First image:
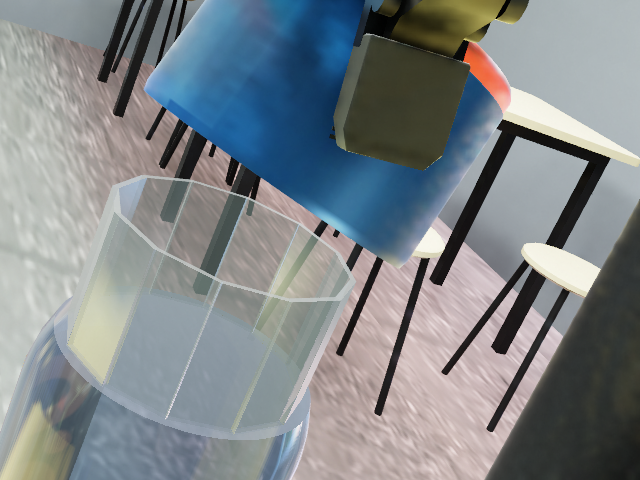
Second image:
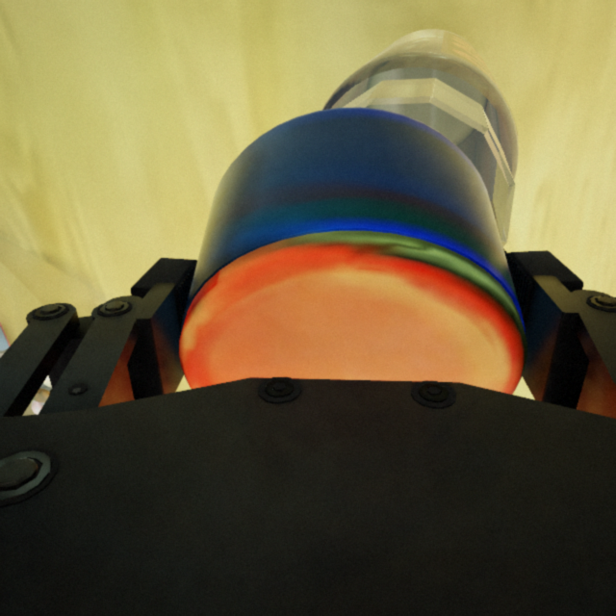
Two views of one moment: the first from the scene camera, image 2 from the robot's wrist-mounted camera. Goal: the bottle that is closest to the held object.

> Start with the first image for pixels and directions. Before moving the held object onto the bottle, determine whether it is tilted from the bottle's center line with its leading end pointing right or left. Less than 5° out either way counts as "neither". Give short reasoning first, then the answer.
Leading end at [273, 179]
20 mm back along its center line: [330, 98]
If it were straight, that would be at [311, 88]
The difference has a component of 21.8 px right
At about 5.04 px/mm, that's 21.8 / 5.04 = 4.3 mm
Its rear end leans asin(4.3 / 20) = 12° that way, so its leading end points left
Answer: Left
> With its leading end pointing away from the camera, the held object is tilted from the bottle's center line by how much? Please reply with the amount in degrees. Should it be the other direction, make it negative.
-14
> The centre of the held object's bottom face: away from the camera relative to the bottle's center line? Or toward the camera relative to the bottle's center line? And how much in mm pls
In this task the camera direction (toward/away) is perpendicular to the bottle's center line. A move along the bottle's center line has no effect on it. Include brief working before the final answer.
The first image: leading end at [273, 179], bottle at [236, 234]
The second image: leading end at [347, 237], bottle at [397, 212]
Let g be the gap along the axis, d the offset away from the first image's camera, and s the offset to the right in the first image
s ≈ 2.8 mm
In the first image it looks 13.1 mm out along the axis: 0.94 g + 0.34 d = 13.1
In the second image it looks -9.7 mm across the axis (right is positive): 1.0 d - 0.09 s = -9.7
Solving: g = 17.4 mm, d = -9.4 mm
Answer: Toward, 9.4 mm
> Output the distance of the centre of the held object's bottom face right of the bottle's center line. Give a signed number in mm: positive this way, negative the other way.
2.8
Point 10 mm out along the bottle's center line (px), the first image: [253, 193]
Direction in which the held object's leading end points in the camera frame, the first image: [-0.57, 0.82, 0.06]
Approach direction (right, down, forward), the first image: [-0.38, 0.87, 0.31]
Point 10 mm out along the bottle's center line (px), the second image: [393, 227]
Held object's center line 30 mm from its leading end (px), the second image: [348, 337]
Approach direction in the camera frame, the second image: [0.23, -0.51, 0.83]
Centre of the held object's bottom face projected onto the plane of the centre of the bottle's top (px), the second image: [358, 211]
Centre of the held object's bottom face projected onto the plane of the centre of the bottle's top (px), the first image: [243, 253]
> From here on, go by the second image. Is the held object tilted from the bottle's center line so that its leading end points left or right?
Left
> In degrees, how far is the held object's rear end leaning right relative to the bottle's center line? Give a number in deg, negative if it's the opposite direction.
14
